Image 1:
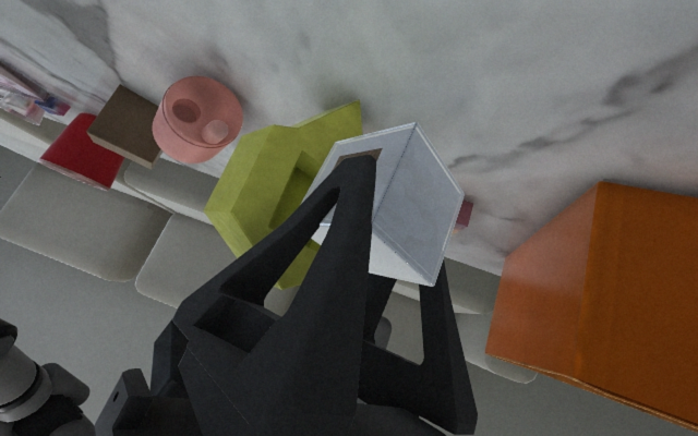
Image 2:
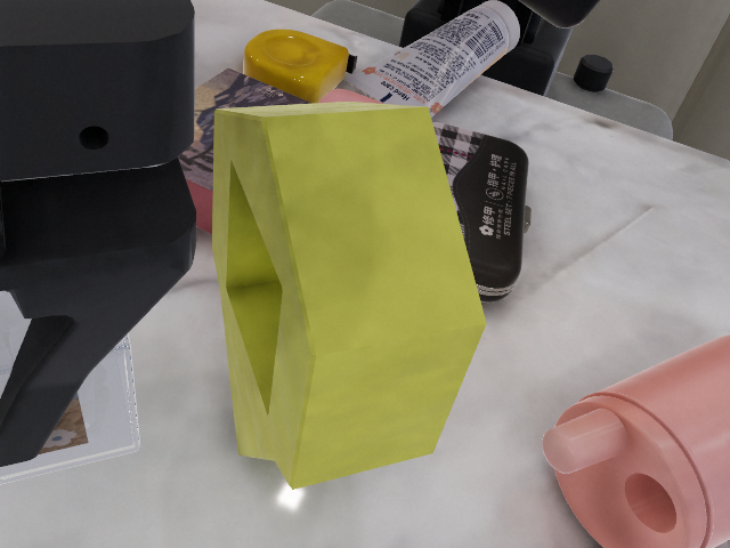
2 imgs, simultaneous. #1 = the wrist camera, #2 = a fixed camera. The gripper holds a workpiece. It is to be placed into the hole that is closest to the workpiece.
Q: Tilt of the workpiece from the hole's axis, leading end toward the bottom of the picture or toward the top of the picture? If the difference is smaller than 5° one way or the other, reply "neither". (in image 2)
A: neither
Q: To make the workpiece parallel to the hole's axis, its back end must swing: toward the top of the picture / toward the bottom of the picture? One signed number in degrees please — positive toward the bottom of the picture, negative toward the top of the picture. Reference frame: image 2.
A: -1
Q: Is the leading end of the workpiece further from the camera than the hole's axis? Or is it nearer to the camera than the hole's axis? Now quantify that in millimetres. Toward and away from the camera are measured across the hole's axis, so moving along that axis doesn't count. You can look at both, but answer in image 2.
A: Nearer, 7 mm
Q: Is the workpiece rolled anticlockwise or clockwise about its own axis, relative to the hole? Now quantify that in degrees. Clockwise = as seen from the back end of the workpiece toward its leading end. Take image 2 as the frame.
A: Clockwise, 7°
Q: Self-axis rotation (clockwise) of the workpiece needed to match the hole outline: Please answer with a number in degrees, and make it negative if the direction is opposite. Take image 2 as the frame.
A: -7
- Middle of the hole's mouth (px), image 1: (316, 206)
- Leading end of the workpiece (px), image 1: (344, 208)
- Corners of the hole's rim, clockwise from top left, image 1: (301, 149), (355, 190), (330, 258), (267, 226)
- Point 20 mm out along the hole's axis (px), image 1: (341, 207)
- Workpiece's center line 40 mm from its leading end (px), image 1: (418, 208)
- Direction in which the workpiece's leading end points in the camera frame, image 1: [-0.68, -0.03, 0.73]
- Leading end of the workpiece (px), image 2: (119, 318)
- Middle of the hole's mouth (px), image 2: (249, 288)
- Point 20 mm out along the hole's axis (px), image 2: (164, 301)
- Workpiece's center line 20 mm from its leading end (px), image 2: (18, 336)
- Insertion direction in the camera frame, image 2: [0.92, -0.14, 0.36]
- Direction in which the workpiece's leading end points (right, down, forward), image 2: [0.92, -0.16, 0.37]
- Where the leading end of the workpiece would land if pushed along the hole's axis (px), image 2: (257, 297)
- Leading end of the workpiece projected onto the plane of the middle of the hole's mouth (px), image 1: (306, 206)
